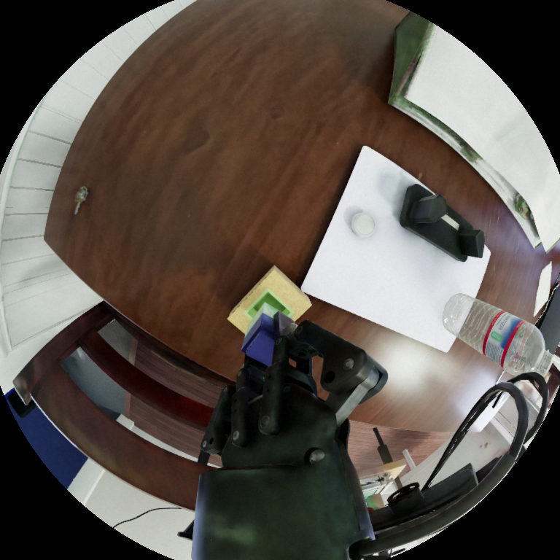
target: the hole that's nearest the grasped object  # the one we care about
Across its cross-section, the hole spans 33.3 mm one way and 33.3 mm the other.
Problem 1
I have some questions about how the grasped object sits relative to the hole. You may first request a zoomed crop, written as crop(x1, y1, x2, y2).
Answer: crop(220, 290, 320, 390)
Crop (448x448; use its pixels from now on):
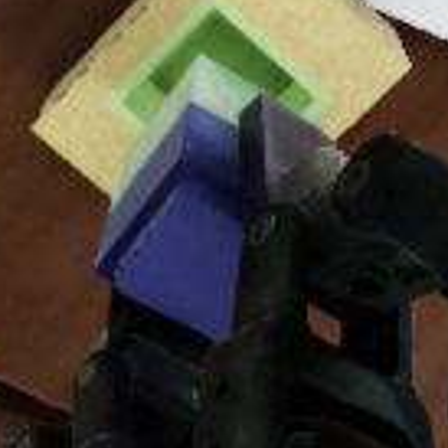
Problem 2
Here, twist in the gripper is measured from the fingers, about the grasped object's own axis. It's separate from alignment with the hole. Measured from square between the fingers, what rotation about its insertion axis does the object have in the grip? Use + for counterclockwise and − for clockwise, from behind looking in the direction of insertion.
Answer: 9°
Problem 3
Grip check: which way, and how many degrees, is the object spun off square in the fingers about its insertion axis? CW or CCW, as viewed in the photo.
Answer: CCW 9°
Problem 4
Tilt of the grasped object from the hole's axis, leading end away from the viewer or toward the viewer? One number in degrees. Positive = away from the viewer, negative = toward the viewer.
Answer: -9
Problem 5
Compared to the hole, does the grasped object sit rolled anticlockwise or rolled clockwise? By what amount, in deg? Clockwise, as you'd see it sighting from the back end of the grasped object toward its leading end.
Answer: 10 degrees anticlockwise
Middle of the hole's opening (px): (218, 101)
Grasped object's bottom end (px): (222, 143)
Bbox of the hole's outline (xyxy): [120, 6, 316, 189]
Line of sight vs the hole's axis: 21 degrees
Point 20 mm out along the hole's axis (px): (213, 134)
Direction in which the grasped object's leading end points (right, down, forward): [0.01, -0.35, 0.94]
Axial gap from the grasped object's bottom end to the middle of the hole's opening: 24.0 mm
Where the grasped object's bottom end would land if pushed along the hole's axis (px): (227, 102)
